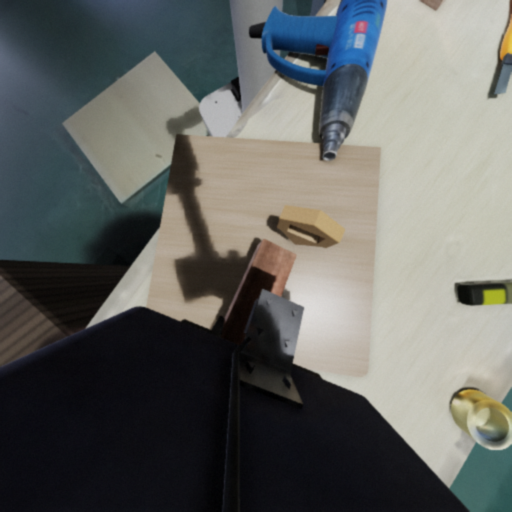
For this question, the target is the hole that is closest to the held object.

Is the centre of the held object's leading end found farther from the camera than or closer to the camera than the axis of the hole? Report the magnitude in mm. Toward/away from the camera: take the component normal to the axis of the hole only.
Unclear from this view: somewhere between 11 mm closer and 6 mm farther. A closer look or another angle would help.
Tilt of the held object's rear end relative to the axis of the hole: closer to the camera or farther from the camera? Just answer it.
closer
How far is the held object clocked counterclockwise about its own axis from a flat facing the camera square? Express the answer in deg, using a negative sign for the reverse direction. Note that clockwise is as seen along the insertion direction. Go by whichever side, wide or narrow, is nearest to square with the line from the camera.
-12
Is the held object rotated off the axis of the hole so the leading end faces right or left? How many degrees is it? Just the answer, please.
2° left
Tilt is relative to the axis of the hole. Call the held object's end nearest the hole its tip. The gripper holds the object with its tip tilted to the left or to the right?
The tip is tilted to the left.
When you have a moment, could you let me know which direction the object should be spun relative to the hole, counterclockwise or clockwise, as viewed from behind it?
Counterclockwise
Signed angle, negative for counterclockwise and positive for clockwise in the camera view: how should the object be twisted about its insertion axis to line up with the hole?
-12°
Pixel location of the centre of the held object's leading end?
(276, 249)
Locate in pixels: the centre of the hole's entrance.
(304, 234)
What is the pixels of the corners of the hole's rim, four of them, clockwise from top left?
(290, 224), (325, 238), (317, 243), (286, 231)
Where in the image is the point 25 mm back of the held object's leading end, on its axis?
(267, 269)
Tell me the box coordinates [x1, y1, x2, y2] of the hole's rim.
[286, 224, 325, 243]
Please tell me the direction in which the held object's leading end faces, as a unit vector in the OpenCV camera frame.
[0.40, -0.89, 0.24]
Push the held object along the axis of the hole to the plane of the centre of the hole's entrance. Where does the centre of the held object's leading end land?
(286, 225)
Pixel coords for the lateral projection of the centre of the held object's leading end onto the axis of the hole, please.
(294, 258)
